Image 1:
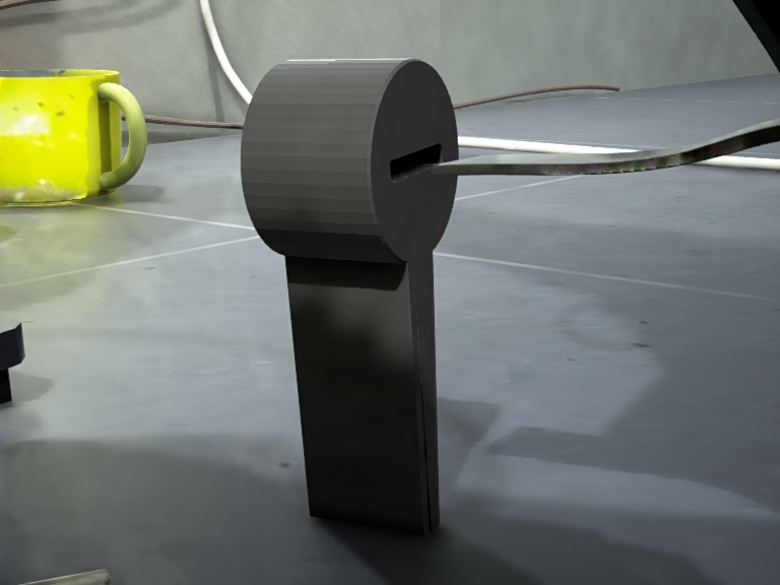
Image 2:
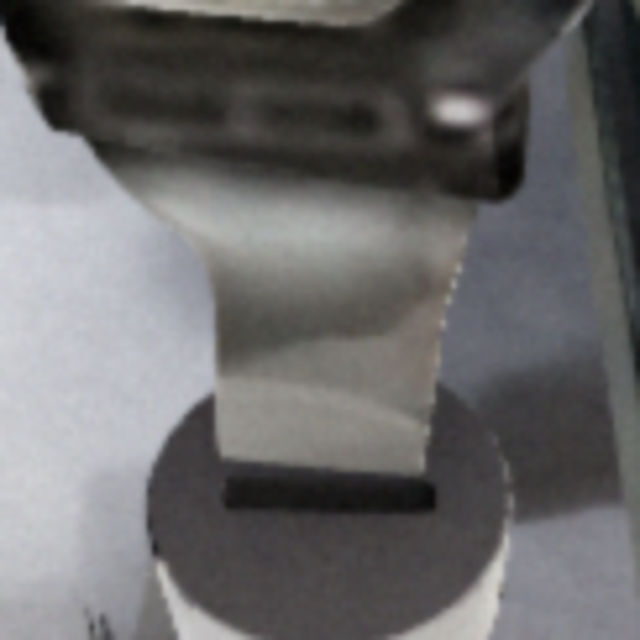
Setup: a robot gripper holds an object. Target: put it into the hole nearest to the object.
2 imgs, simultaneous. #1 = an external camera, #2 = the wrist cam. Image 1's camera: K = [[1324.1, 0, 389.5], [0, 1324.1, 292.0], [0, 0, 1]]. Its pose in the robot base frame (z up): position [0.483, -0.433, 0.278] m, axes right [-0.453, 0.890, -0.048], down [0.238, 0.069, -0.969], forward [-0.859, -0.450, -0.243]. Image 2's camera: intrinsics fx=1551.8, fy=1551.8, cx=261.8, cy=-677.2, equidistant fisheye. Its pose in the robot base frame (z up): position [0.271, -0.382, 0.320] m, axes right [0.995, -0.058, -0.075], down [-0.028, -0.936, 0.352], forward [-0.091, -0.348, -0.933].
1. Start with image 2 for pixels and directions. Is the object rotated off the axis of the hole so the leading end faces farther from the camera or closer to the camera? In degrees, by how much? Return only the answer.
0°
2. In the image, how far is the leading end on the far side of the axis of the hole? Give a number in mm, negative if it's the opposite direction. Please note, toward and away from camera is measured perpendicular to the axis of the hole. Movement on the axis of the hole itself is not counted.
0.6
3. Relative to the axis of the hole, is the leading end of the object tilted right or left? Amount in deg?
0°
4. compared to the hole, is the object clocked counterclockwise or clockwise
clockwise
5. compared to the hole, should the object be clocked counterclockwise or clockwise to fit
counterclockwise
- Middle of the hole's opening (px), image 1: [417, 162]
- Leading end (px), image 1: [454, 165]
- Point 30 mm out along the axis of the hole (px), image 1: [570, 166]
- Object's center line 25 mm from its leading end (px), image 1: [583, 168]
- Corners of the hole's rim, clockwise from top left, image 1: [389, 160], [442, 142], [443, 163], [391, 184]
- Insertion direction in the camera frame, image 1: [-0.89, -0.07, 0.45]
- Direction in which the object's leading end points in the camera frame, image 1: [-0.89, -0.06, 0.46]
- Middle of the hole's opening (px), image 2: [328, 495]
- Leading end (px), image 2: [321, 462]
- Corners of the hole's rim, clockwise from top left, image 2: [222, 476], [436, 478], [436, 512], [218, 509]
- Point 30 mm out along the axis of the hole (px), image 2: [318, 360]
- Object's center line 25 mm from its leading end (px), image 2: [314, 344]
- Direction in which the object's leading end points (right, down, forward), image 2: [0.05, 0.93, 0.35]
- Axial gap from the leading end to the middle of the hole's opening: 7.3 mm
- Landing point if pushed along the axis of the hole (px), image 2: [323, 491]
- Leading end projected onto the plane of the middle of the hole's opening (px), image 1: [418, 164]
